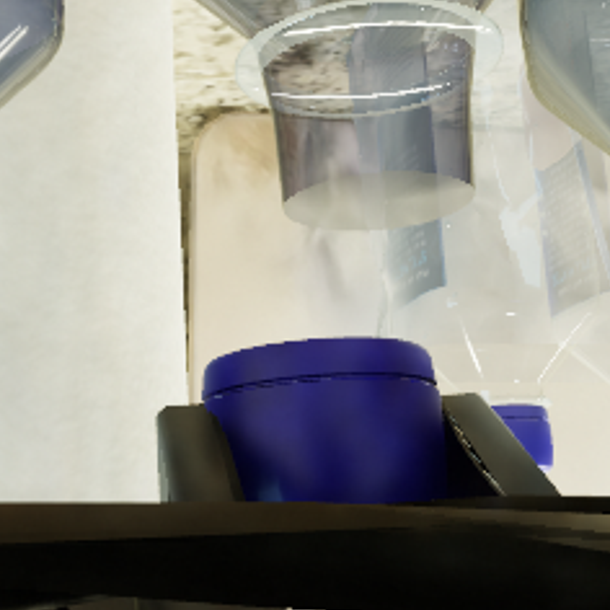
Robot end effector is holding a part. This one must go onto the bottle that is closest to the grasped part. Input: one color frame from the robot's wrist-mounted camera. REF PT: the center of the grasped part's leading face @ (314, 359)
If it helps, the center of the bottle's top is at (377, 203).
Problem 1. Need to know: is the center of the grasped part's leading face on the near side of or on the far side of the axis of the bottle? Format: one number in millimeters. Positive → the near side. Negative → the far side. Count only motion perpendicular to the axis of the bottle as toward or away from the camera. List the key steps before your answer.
Leading end at (314, 359), bottle at (377, 203)
Gap along the axis ≈ 16.5 mm
Pushed straight on, it lands at (307, 237)
Its miss has a component of 28.1 px to the far side
Scale that way ≈ 2.32 px/mm
Offset = 28.1 / 2.32 = 12.1 mm
So: -12.1
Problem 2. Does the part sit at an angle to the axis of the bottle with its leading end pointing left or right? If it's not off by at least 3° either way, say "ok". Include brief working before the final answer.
Leading end at (314, 359)
10 mm back along its center line: (321, 436)
If it were straight, that would be at (319, 436)
The difference has a component of 1.7 px right
At about 7.93 px/mm, that's 1.7 / 7.93 = 0.2 mm
Its rear end leans asin(0.2 / 10) = 1° that way, so its leading end points left
So: ok
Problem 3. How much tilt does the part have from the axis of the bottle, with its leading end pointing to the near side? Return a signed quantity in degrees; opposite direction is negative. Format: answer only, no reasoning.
+1
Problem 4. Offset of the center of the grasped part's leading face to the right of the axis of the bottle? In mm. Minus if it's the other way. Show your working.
Leading end at (314, 359), bottle at (377, 203)
Gap along the axis ≈ 16.5 mm
Pushed straight on, it lands at (307, 237)
Its miss has a component of 72.2 px left
Scale that way ≈ 7.97 px/mm
Offset = 72.2 / 7.97 = 9.1 mm
So: -9.1
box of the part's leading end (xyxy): [202, 335, 430, 380]
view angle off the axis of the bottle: 72°
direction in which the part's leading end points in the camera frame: [-0.05, -0.97, 0.24]
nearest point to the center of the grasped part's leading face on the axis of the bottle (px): (387, 335)
